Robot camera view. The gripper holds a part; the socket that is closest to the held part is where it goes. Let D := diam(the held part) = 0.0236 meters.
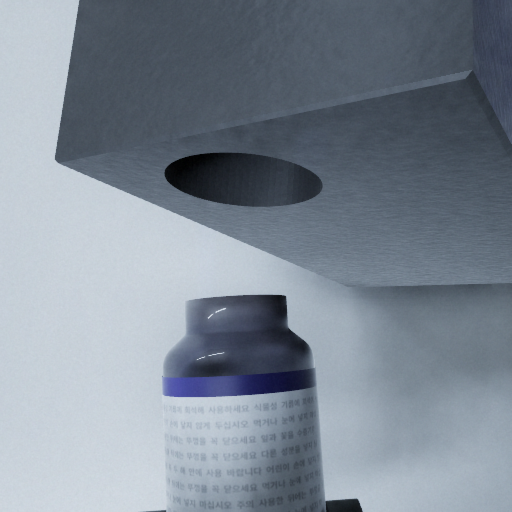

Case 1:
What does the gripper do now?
Swing the part's back end 8 deg left and 4 deg towards the camera, pivoting on its leading end. Shift the part 4 mm towards the camera. Then slide it straight in.
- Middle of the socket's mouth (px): [243, 183]
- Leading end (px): [235, 299]
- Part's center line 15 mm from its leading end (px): [240, 397]
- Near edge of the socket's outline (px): [245, 153]
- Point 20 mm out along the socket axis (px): [232, 309]
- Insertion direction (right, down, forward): [0.08, -0.97, 0.21]
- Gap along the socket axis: 18 mm
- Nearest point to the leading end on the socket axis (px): [234, 295]
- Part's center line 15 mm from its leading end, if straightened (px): [227, 397]
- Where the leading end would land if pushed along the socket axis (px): [244, 190]
